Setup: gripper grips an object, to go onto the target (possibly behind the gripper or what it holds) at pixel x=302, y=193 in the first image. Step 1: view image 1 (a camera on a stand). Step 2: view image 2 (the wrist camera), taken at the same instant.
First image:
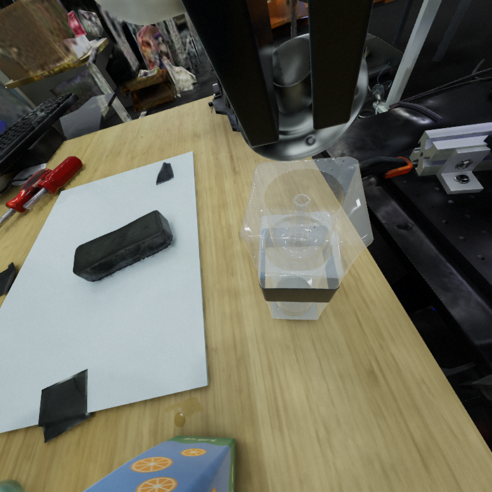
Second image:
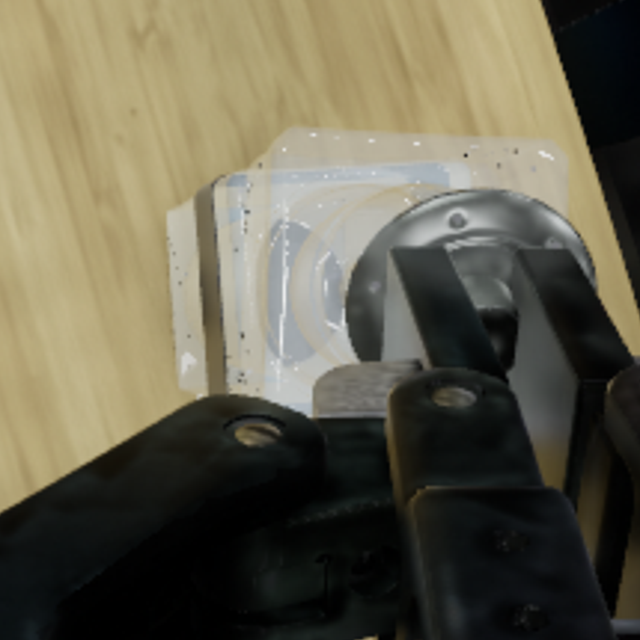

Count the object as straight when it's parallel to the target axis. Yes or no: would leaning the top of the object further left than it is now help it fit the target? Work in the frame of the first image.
no
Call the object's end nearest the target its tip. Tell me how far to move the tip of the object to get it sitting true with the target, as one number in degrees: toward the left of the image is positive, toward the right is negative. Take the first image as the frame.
6°
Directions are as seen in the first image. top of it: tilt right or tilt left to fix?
right
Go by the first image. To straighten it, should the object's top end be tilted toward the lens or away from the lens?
Away from the lens, 29 degrees.
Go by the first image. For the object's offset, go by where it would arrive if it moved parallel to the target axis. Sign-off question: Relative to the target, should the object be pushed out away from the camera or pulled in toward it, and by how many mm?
Out away from the camera, 2.7 mm
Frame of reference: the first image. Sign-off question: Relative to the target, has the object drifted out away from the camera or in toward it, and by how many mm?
In toward the camera, 2.7 mm
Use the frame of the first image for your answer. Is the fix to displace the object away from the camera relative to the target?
Yes
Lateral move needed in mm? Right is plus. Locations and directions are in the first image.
3.6 mm
